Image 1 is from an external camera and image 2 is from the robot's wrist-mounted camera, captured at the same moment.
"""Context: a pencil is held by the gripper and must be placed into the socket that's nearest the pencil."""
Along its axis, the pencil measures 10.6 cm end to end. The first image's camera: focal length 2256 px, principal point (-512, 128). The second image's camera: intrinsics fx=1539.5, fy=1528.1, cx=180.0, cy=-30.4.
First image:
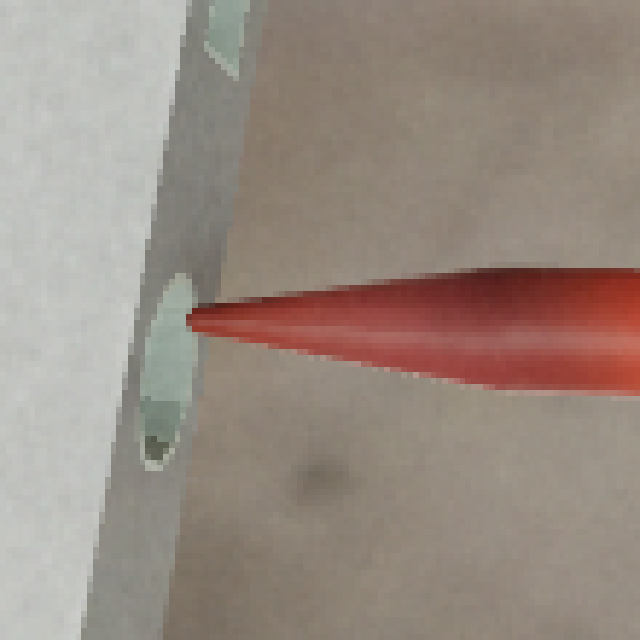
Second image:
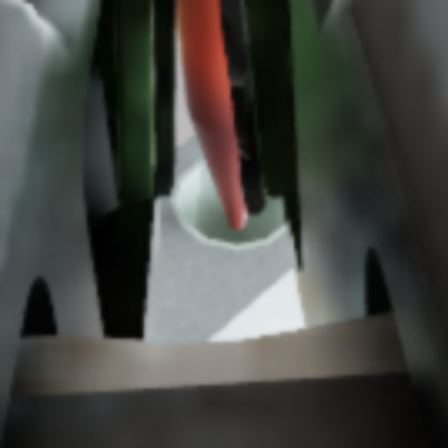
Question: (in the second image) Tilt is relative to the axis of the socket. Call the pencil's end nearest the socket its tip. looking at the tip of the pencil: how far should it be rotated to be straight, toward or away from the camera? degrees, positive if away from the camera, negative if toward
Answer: -4°
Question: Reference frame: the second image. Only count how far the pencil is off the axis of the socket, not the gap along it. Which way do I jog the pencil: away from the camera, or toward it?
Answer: away
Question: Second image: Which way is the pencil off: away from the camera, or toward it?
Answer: toward
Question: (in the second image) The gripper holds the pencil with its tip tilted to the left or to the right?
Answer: The tip is tilted to the right.
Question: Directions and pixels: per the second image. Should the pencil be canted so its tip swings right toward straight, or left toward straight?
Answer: Left
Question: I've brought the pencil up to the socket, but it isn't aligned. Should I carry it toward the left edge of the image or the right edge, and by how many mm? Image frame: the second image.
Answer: The left edge, 0.7 mm
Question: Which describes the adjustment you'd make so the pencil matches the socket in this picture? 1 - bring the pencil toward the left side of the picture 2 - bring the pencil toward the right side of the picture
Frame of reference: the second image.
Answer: 1
